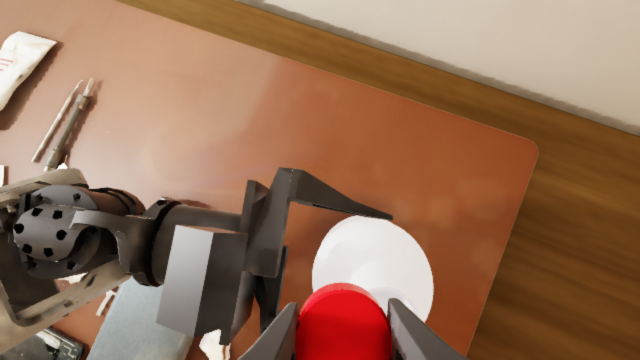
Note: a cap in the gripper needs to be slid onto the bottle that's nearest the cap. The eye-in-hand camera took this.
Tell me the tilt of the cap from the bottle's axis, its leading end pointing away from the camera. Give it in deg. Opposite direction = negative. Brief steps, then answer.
Leading end at (341, 328)
10 mm back along its center line: (342, 337)
If it were straight, that would be at (341, 338)
The difference has a component of 0.9 px towards the camera
At about 3.33 px/mm, that's 0.9 / 3.33 = 0.3 mm
Its back end leans asin(0.3 / 10) = 2° that way, so its leading end points away from the camera
Answer: +2
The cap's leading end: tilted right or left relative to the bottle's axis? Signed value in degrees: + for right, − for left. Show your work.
Leading end at (341, 328)
10 mm back along its center line: (342, 337)
If it were straight, that would be at (341, 338)
The difference has a component of 2.0 px right
At about 3.13 px/mm, that's 2.0 / 3.13 = 0.6 mm
Its back end leans asin(0.6 / 10) = 3° that way, so its leading end points left
Answer: -3
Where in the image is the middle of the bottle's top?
(384, 321)
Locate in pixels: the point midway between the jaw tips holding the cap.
(342, 316)
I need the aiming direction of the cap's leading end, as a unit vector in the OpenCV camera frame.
[0.03, 0.17, 0.98]
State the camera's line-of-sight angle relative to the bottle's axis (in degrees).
16 degrees
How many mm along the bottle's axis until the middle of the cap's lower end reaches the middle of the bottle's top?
6.0 mm
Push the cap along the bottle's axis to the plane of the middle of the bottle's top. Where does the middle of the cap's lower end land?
(342, 323)
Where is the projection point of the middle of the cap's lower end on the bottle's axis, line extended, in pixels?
(386, 326)
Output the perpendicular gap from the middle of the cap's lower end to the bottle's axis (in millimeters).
15.4 mm
